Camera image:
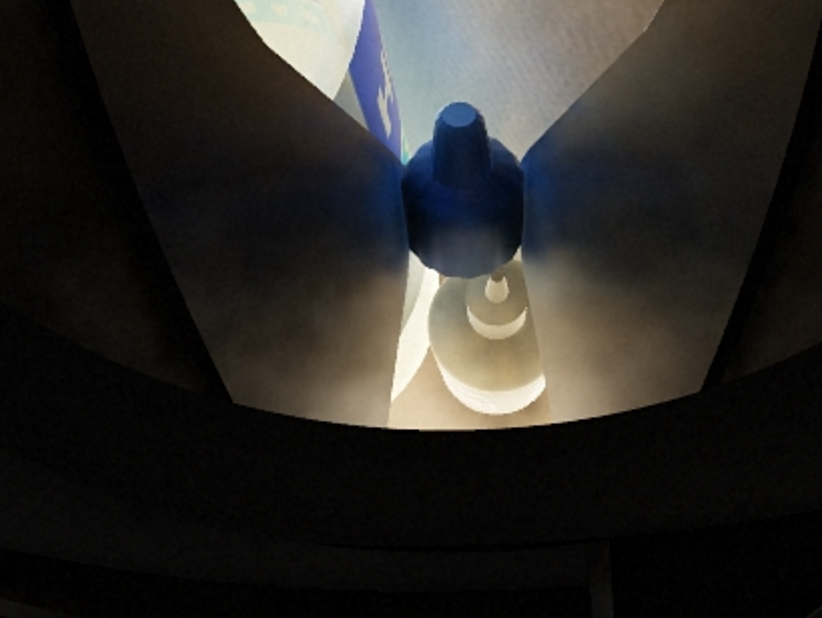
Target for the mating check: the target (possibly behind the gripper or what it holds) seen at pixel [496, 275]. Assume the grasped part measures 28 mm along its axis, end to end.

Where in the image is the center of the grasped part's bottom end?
(465, 225)
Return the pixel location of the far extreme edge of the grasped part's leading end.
(462, 176)
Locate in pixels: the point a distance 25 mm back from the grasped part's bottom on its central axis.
(459, 128)
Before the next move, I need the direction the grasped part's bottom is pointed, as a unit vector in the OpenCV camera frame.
[0.06, 0.48, 0.88]
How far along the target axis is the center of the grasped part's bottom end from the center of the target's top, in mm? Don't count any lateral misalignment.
27 mm
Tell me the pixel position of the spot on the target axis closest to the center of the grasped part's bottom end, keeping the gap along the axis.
(496, 222)
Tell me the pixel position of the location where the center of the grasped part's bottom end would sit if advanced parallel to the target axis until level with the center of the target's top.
(470, 277)
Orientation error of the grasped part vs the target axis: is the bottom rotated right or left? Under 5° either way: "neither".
neither
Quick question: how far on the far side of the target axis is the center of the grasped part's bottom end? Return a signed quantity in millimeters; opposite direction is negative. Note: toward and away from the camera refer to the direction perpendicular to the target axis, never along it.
0
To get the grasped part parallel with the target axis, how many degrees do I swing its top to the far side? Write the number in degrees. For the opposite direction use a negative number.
-7.9
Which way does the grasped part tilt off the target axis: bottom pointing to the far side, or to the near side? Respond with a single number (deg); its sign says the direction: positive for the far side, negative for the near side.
-7.9
